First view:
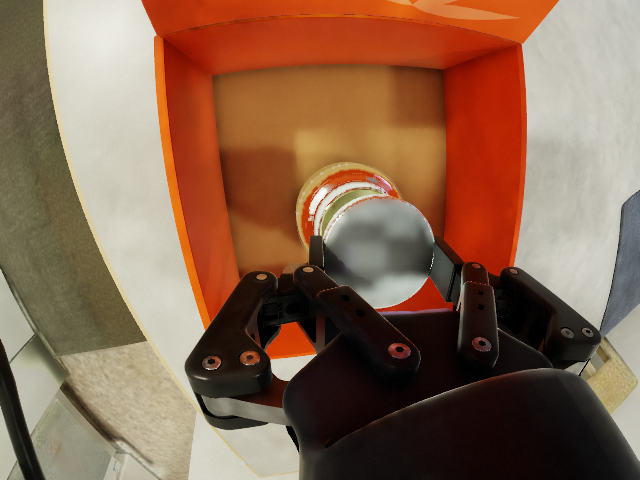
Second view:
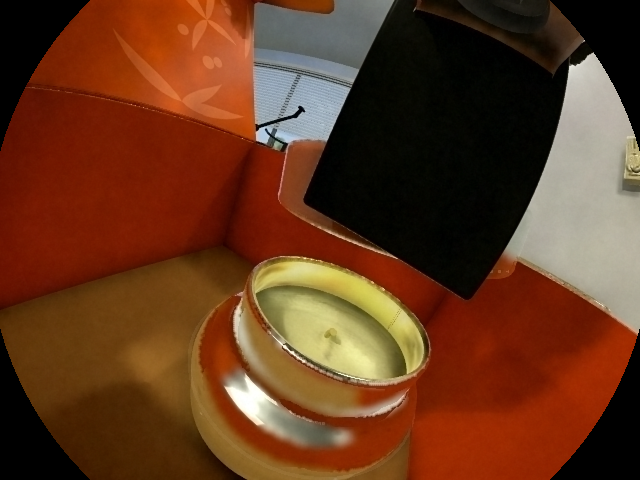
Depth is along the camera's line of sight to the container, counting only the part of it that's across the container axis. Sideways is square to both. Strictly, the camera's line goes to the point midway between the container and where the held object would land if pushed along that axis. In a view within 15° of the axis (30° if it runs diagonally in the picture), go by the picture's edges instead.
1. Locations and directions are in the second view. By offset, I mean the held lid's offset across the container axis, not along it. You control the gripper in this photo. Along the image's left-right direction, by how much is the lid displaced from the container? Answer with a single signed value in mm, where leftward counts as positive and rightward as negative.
-2.5 mm
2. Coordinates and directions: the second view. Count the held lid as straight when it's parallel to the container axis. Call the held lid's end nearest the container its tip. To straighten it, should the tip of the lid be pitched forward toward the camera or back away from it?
The tip should be pitched forward toward the camera.
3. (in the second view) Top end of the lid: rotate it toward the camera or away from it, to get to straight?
Away
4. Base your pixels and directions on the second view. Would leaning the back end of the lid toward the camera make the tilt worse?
Yes
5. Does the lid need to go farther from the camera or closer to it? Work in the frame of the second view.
Closer to the camera, by 1.1 mm.
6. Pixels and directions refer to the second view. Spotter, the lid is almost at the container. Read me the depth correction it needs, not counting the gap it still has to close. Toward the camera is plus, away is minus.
+1.1 mm
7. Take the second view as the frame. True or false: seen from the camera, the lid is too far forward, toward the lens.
False
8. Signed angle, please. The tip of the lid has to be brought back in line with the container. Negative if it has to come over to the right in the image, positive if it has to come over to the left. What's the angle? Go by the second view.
8°
